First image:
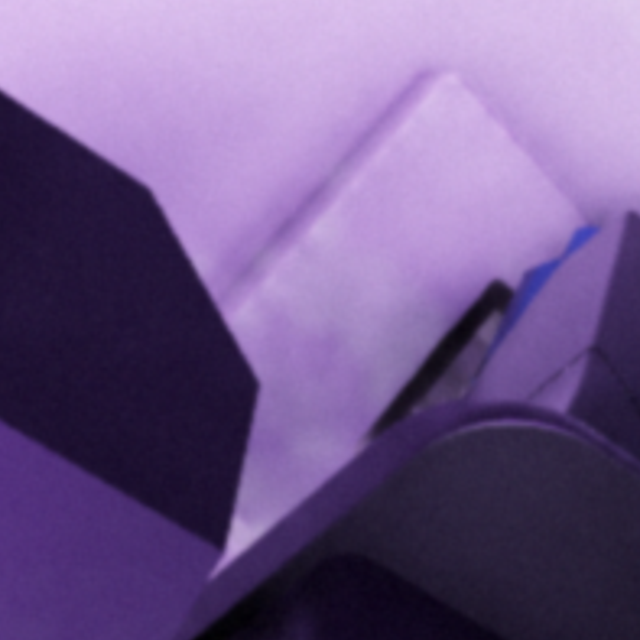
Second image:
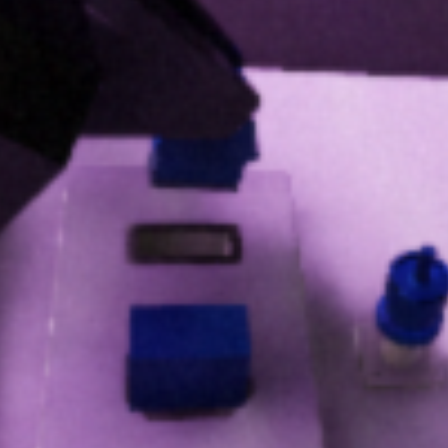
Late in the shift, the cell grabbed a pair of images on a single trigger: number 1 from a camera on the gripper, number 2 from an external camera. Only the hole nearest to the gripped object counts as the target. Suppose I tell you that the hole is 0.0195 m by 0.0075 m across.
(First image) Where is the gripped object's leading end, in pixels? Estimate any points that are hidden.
[514, 362]

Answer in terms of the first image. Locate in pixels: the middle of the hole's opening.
[465, 397]

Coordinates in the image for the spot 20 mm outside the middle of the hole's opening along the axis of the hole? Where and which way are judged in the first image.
[562, 404]

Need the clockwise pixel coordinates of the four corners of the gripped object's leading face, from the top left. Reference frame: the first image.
[525, 269], [573, 305], [503, 458], [452, 422]

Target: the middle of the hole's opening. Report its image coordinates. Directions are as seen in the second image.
[184, 243]

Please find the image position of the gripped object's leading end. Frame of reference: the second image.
[192, 179]

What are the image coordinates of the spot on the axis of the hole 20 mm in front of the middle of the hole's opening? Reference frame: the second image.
[186, 175]

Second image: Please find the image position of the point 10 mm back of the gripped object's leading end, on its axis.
[203, 142]

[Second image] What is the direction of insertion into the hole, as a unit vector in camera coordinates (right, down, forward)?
[-0.21, 0.70, 0.68]

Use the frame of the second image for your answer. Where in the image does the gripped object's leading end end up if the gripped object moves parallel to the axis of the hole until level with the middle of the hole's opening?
[190, 228]

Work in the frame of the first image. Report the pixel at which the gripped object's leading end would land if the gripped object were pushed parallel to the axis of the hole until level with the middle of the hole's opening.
[445, 359]

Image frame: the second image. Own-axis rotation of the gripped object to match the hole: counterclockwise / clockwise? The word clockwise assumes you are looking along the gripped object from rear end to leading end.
clockwise

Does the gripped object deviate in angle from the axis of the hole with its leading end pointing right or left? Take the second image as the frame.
left

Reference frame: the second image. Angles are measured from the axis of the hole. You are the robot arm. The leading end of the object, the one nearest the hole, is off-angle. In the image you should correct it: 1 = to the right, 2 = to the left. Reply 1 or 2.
1

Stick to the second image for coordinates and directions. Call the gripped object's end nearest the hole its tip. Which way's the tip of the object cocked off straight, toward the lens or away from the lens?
Toward

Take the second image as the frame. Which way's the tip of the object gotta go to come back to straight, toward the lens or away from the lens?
Away

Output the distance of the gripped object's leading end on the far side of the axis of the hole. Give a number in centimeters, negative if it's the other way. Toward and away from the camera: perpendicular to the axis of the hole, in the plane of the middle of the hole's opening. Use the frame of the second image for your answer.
+0.45
